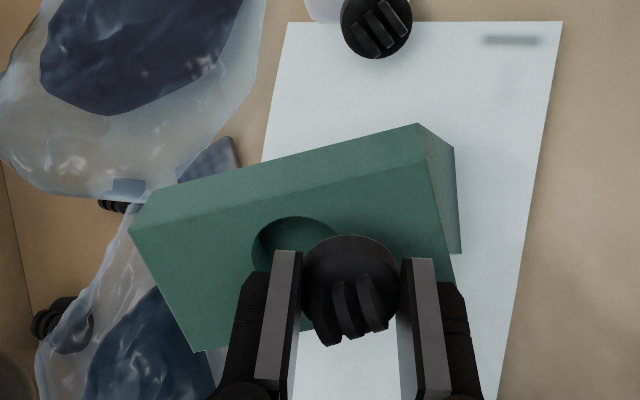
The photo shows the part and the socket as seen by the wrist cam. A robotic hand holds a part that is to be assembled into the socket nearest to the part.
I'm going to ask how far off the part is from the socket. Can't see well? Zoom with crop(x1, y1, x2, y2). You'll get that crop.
crop(230, 90, 540, 400)
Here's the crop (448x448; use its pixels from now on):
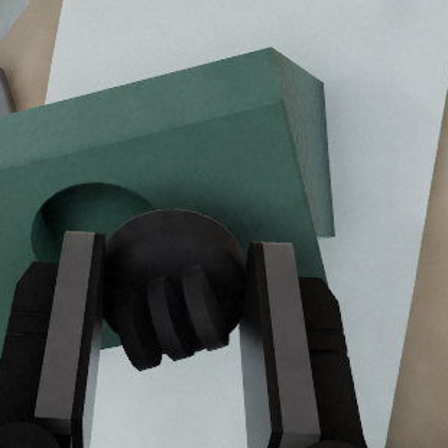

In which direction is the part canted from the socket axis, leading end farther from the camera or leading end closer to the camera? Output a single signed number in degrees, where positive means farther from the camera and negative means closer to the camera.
-0.3

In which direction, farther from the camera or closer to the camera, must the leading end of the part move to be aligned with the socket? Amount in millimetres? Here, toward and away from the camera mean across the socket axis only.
Farther, 4 mm

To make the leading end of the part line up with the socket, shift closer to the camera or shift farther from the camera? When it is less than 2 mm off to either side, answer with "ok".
Farther

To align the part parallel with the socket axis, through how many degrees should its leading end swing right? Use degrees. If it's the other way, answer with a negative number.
0.8

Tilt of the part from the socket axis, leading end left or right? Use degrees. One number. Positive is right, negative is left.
-0.8

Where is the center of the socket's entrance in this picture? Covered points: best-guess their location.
(99, 241)

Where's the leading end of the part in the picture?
(172, 268)

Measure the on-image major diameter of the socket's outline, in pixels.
139 px

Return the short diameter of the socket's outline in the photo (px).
113 px

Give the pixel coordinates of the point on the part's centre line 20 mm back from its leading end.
(171, 343)

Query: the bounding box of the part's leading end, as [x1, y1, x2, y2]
[99, 207, 245, 324]

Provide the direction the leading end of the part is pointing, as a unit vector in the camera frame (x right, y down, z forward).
[0.05, -0.50, 0.87]

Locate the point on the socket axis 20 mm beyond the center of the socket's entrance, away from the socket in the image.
(89, 306)

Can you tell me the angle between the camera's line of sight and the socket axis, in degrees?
35.5°

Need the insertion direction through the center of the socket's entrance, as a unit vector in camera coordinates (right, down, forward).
[0.06, -0.49, 0.87]

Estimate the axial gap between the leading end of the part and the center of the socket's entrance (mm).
12 mm

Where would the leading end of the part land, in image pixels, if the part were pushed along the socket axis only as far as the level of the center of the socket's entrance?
(173, 231)

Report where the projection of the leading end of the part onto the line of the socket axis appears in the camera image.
(93, 278)

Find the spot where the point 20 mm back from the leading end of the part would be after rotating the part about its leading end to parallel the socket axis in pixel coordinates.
(170, 342)

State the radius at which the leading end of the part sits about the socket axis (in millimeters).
15 mm
